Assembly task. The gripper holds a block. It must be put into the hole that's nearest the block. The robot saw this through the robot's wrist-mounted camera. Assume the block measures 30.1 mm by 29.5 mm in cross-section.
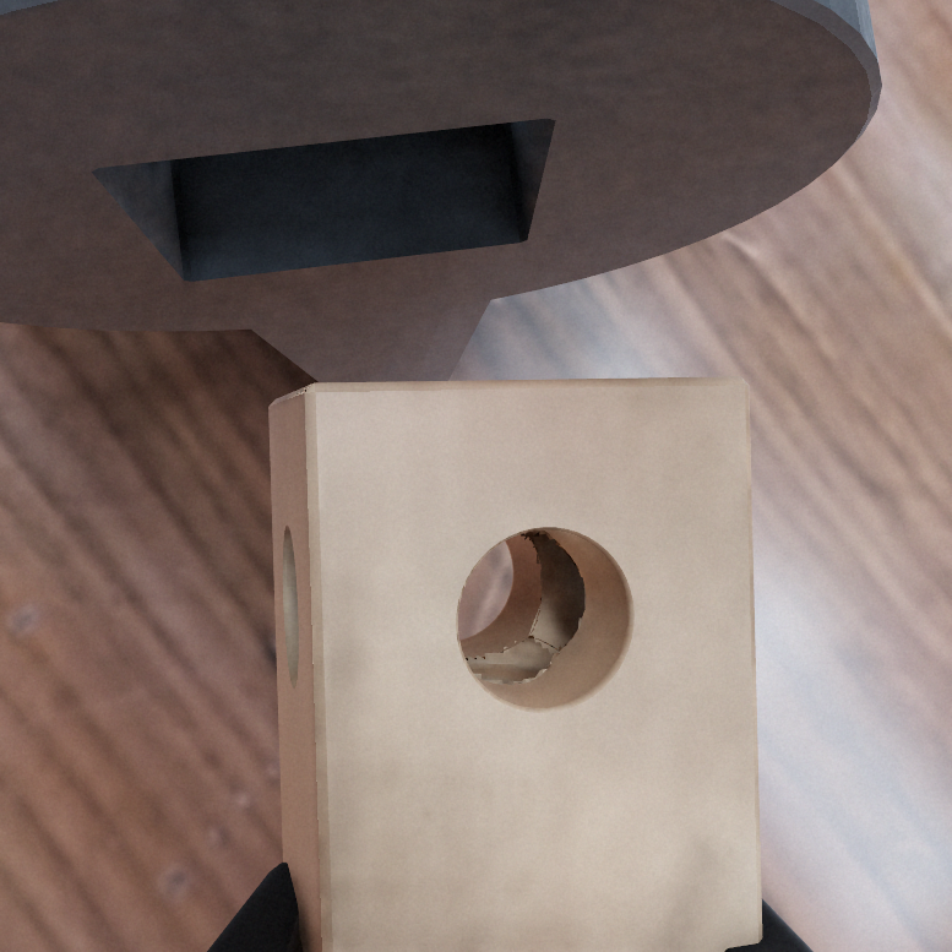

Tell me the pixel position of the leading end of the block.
(484,389)
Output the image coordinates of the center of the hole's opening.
(344,211)
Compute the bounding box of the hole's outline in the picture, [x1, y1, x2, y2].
[88, 117, 556, 282]
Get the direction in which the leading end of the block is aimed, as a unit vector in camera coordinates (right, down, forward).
[-0.03, -1.00, -0.02]
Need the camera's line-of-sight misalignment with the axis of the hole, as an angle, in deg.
73 deg
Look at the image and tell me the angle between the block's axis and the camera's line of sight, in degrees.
88 deg
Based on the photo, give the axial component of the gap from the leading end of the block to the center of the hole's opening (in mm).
15.9 mm
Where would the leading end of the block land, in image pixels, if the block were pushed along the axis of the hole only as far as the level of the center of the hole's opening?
(455,182)
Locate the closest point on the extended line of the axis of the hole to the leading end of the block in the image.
(370,411)
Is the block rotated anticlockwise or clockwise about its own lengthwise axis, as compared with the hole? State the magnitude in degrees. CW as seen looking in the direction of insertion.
Clockwise, 11 deg
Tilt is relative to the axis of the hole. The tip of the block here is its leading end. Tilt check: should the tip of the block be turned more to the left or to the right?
left
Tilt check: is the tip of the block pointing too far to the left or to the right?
right
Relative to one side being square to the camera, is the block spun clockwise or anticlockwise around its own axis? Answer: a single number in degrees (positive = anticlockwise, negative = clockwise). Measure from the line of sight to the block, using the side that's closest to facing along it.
-14
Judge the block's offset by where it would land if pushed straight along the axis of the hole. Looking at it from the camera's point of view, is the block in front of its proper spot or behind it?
front
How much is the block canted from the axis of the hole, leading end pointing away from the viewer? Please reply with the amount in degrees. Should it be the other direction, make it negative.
-7
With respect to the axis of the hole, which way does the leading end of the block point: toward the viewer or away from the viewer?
Toward
